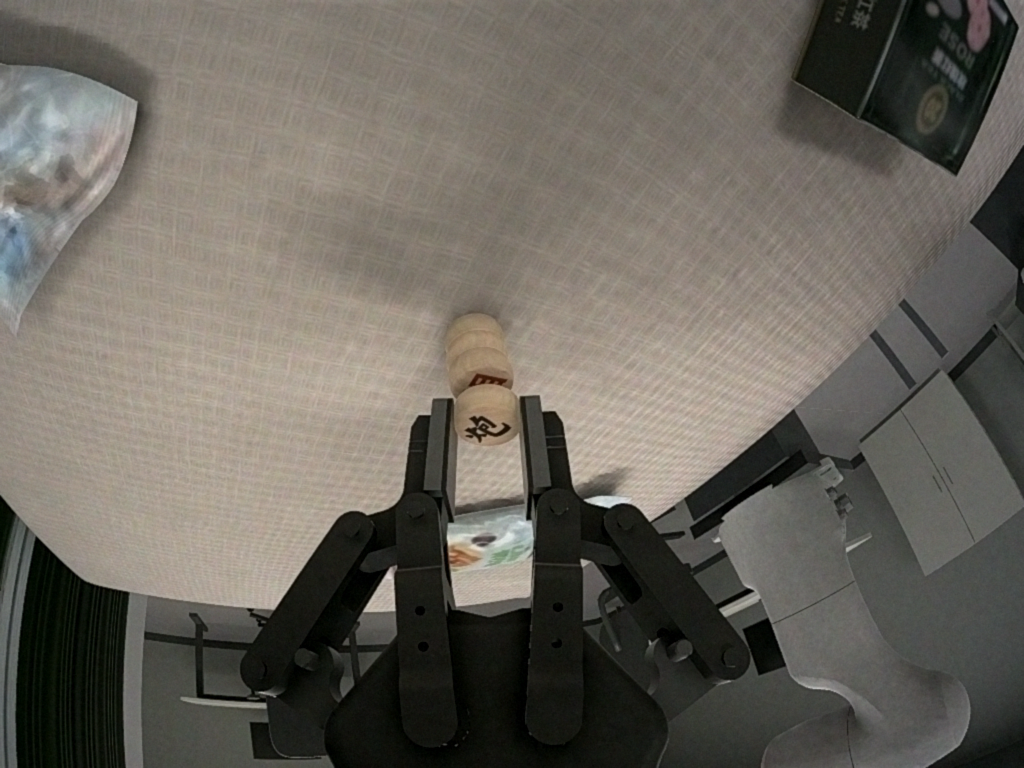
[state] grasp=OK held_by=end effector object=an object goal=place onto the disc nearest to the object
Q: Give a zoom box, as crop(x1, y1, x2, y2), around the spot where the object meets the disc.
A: crop(410, 330, 550, 470)
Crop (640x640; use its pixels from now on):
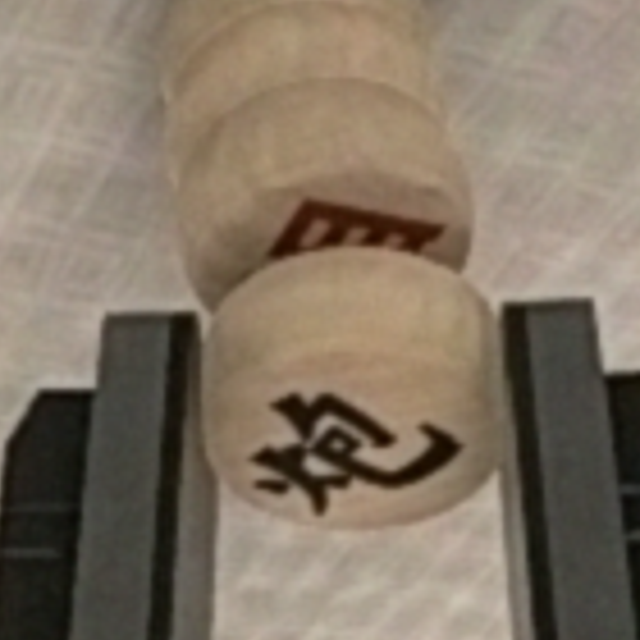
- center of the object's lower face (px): (354, 340)
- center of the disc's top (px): (335, 267)
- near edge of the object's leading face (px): (333, 238)
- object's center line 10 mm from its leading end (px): (356, 441)
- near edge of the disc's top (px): (314, 174)
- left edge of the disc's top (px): (194, 299)
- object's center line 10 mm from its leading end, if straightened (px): (378, 444)
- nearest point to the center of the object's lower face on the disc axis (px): (352, 338)
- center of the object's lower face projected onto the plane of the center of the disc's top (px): (338, 268)

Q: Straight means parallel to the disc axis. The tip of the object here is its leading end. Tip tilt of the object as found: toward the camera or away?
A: As found, the tip is tilted 5.1° away from the camera.

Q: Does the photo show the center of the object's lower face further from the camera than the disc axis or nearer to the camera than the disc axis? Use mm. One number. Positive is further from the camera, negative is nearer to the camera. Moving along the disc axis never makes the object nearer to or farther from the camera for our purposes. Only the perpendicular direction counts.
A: 0.3

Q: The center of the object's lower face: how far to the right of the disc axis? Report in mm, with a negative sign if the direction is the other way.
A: 0.2

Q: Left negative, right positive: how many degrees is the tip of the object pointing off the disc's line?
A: 9.2°

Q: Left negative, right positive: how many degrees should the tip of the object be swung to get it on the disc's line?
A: -9.2°
